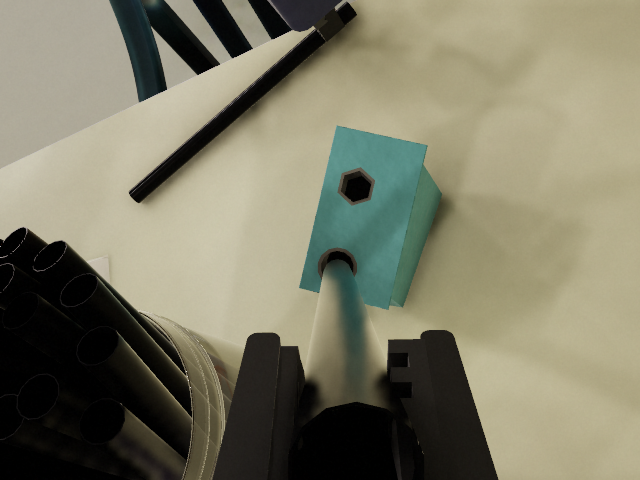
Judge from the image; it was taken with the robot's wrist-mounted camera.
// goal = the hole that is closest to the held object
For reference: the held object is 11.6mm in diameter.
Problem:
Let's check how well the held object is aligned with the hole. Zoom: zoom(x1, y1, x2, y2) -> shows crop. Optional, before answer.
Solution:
zoom(290, 210, 390, 310)
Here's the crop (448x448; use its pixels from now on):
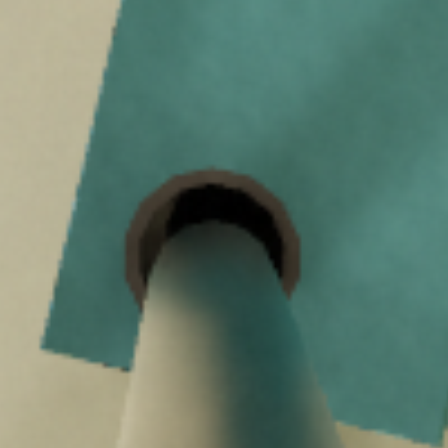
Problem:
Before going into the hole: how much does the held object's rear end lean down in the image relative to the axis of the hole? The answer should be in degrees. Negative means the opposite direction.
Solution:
0
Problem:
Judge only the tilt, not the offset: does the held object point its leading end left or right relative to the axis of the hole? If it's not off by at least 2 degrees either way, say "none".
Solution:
Left
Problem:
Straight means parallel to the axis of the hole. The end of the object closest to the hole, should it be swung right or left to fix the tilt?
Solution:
It should be swung right.
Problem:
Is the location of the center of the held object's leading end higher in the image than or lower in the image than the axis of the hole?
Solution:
Lower
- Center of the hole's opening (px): [211, 257]
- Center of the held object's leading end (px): [213, 283]
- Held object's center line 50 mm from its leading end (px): [218, 340]
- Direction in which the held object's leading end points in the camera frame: [0.02, -0.03, 1.00]
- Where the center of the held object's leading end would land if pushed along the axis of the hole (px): [215, 280]
